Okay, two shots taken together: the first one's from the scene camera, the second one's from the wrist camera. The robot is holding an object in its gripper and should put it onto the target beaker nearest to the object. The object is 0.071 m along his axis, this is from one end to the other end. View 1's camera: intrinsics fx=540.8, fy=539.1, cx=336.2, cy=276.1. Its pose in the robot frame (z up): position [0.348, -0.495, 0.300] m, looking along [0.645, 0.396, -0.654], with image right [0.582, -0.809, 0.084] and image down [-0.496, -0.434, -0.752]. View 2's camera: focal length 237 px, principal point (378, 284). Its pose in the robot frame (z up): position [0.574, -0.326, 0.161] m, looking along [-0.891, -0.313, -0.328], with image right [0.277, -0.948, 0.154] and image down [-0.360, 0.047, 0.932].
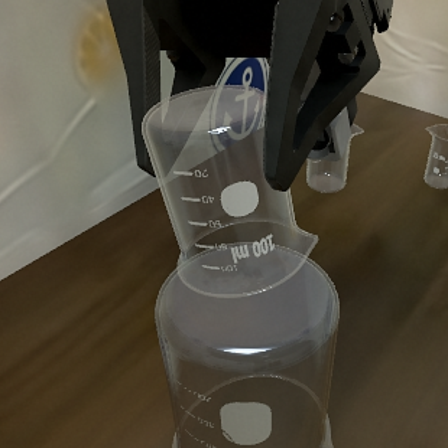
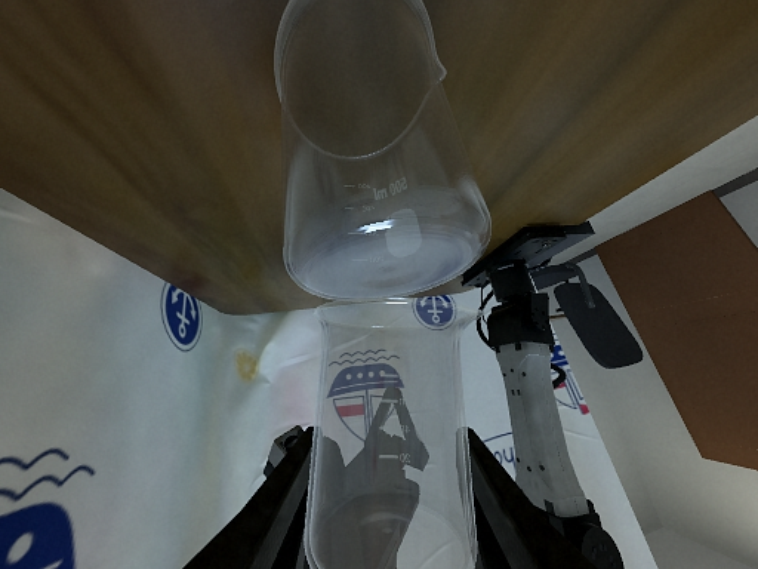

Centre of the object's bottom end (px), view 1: (248, 254)
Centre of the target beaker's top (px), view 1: (249, 290)
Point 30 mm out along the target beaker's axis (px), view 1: (247, 239)
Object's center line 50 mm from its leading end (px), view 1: (225, 154)
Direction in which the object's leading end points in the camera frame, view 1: [0.09, 0.78, 0.62]
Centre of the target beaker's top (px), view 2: (391, 276)
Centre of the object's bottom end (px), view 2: (395, 315)
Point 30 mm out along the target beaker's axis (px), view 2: (404, 346)
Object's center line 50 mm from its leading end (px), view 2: (395, 466)
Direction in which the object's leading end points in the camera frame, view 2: [0.02, -0.95, 0.31]
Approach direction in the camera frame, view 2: [-0.15, -0.93, 0.33]
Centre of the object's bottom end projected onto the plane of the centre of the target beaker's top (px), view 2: (387, 273)
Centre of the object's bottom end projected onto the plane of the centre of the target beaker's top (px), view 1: (249, 284)
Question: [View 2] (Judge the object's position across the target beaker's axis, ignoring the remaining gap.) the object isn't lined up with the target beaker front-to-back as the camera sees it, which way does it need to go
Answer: back, away from the camera
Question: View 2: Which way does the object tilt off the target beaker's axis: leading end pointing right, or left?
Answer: Right
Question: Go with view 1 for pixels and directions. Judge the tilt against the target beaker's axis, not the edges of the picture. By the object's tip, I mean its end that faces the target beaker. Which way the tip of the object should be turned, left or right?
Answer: It should be turned to the left.
